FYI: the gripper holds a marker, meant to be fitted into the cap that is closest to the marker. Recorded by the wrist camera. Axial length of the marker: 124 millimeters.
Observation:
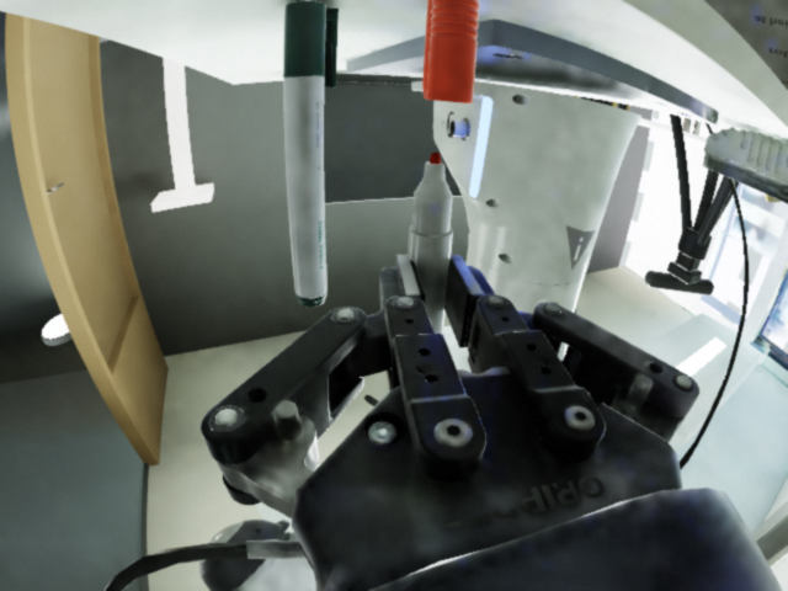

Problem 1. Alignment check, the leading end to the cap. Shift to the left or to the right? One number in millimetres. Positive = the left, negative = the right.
-3.6
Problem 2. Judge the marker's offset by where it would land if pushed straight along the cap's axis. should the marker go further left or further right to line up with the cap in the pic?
further right
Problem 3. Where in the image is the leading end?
(435, 152)
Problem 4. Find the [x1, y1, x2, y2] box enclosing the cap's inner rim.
[428, 99, 469, 102]
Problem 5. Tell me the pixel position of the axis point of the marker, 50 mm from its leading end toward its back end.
(427, 273)
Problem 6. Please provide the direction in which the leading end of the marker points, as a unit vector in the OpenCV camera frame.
[0.02, -0.85, -0.53]
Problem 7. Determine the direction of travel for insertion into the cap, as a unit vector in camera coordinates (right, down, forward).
[0.03, -0.86, -0.51]
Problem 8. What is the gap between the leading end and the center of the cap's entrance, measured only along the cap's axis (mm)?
19.2 mm
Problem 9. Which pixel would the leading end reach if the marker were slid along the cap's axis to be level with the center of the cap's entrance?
(438, 100)
